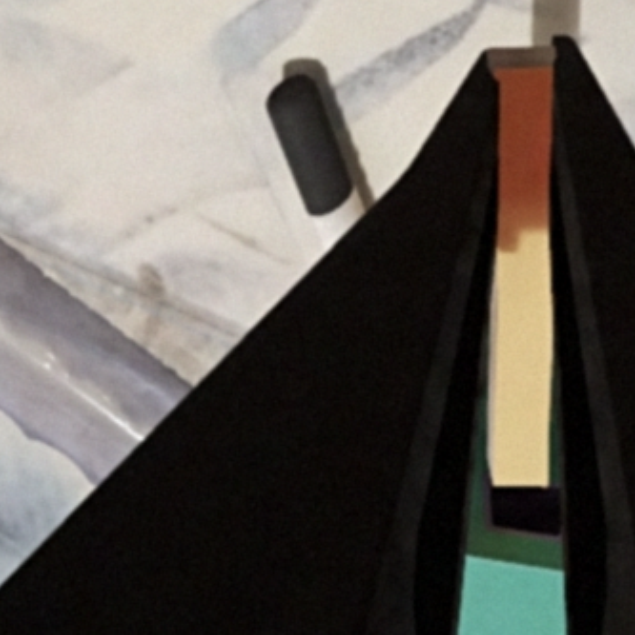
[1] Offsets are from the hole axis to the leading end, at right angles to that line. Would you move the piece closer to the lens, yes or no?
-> Yes
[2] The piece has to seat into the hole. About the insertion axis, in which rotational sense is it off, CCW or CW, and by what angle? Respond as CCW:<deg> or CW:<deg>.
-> CCW:6
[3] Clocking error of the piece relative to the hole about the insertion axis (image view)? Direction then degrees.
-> CCW 6 deg
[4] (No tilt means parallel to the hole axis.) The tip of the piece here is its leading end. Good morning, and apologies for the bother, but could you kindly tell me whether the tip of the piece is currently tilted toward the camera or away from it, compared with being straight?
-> Away
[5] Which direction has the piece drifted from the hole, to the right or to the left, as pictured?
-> It has drifted to the left.
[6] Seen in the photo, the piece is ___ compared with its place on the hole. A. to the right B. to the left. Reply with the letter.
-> B
